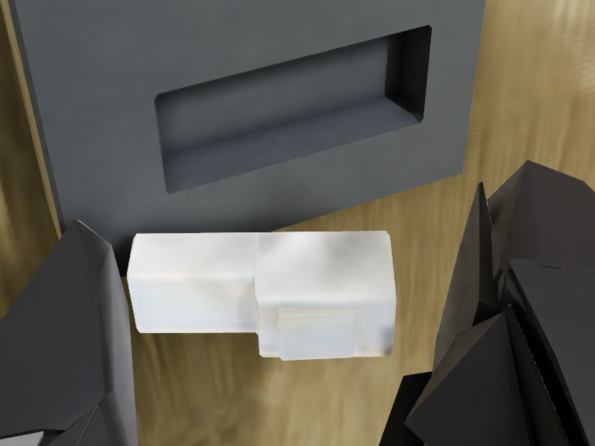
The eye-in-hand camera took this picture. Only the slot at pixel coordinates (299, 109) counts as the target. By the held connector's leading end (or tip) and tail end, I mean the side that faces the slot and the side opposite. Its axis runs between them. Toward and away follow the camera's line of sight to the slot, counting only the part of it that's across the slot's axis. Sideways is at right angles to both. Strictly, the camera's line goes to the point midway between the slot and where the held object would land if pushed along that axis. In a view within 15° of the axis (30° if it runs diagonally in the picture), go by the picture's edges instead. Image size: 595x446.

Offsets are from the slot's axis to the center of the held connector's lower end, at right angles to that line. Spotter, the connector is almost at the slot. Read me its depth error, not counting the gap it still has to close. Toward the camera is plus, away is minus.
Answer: -8.4 mm

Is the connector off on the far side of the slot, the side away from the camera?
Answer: Yes

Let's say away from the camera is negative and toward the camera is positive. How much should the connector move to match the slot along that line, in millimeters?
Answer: +8.4 mm

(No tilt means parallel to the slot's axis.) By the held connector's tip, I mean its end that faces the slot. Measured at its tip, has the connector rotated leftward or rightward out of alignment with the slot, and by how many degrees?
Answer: Rightward, 21°

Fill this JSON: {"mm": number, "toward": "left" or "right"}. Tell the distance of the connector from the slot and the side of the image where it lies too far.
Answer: {"mm": 11.2, "toward": "left"}

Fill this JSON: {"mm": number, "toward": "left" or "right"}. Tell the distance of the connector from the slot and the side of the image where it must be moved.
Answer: {"mm": 11.2, "toward": "right"}
